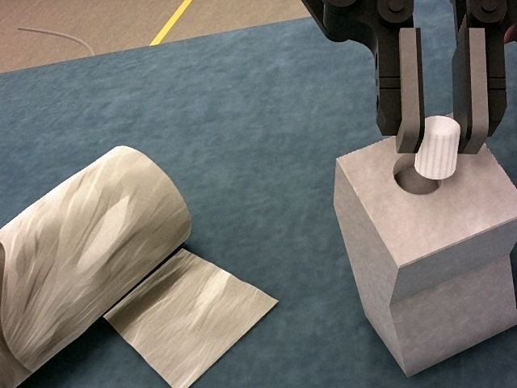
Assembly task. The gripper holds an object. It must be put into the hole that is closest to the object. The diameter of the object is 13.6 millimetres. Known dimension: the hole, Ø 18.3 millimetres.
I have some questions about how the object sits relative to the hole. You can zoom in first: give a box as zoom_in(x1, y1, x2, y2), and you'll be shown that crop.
zoom_in(327, 90, 517, 280)
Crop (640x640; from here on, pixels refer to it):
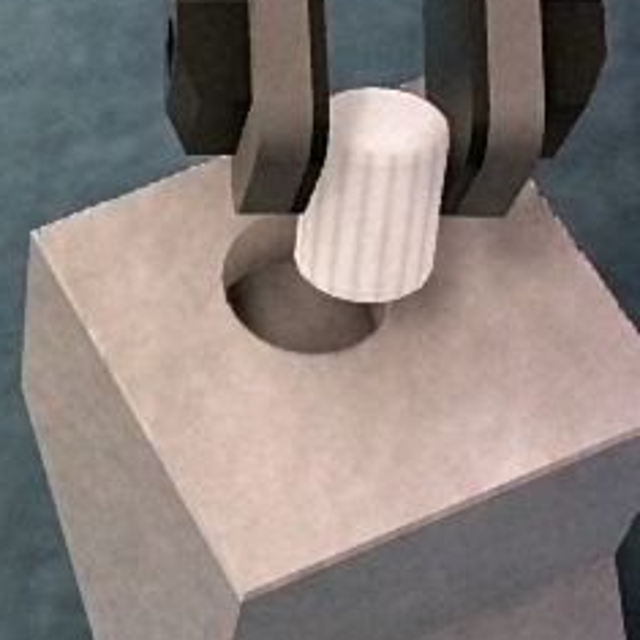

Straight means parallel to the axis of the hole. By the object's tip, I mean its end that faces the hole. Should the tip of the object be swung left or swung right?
It should be swung left.

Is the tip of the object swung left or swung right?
It's swung right.

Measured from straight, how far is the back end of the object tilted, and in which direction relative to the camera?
26°, away from the camera

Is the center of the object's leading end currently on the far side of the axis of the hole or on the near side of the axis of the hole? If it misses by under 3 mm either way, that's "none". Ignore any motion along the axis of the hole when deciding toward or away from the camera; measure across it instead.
near side

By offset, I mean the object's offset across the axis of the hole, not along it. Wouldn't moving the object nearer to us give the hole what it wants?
No

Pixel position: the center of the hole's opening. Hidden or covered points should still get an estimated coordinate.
(307, 280)

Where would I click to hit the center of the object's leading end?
(361, 272)

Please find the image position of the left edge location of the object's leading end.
(294, 263)

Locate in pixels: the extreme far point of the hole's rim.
(326, 211)

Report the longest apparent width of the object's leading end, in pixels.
135

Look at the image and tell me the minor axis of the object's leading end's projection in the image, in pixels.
69

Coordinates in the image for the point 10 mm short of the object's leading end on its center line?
(371, 187)

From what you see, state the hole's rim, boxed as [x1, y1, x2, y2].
[222, 209, 393, 354]

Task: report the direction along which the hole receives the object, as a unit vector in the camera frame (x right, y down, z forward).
[0.06, 0.50, 0.87]

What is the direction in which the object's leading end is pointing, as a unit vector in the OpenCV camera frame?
[0.03, 0.83, 0.55]

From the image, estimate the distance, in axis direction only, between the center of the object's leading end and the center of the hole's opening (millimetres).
13.0

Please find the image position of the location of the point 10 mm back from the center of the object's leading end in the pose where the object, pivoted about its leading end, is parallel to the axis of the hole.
(376, 219)

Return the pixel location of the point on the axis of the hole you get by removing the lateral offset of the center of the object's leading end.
(324, 215)

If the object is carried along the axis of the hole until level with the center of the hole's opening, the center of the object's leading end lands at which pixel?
(343, 336)
